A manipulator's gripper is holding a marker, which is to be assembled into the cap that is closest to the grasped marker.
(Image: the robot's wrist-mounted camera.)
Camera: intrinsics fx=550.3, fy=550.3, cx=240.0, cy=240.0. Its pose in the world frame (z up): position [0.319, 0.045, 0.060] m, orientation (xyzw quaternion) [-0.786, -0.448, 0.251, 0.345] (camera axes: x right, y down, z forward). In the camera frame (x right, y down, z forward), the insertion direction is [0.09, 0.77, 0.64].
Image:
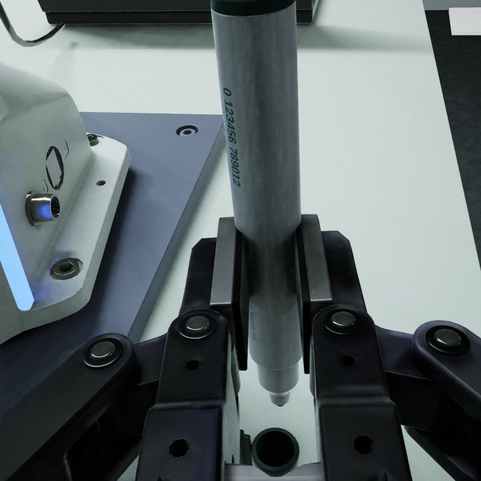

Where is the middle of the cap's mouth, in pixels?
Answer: (275, 448)
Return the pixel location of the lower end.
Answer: (280, 403)
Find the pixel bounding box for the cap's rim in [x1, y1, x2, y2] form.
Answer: [255, 431, 294, 467]
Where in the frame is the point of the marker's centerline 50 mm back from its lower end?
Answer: (273, 302)
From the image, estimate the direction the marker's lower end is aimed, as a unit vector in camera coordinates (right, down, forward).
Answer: [0.08, 0.78, 0.63]
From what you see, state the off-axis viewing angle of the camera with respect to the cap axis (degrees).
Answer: 30°
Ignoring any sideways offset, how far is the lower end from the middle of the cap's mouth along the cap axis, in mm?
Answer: 17.5 mm
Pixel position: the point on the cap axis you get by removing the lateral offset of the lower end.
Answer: (272, 421)
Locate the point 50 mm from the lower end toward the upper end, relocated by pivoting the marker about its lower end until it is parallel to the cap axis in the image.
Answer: (273, 304)
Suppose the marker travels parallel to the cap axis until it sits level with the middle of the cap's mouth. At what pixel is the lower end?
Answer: (282, 431)
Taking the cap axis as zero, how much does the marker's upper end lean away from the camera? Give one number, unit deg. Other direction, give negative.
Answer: +1
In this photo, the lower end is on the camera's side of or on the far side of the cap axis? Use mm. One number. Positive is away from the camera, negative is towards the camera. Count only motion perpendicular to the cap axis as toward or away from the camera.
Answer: +6.6
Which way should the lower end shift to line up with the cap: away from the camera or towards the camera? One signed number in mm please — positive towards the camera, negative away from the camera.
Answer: +6.6
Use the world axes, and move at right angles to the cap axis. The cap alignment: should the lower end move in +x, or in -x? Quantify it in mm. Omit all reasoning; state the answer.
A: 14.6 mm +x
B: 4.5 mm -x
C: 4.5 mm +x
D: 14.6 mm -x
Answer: C
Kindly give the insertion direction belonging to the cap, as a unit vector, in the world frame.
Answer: [0.00, 0.00, -1.00]
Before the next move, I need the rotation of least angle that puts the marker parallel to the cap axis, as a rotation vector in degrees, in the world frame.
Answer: [0, 1, 0]
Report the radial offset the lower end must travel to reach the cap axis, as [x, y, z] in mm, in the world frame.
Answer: [4.5, -5.8, 0.0]
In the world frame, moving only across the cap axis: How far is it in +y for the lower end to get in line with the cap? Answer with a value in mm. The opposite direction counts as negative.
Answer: -5.8
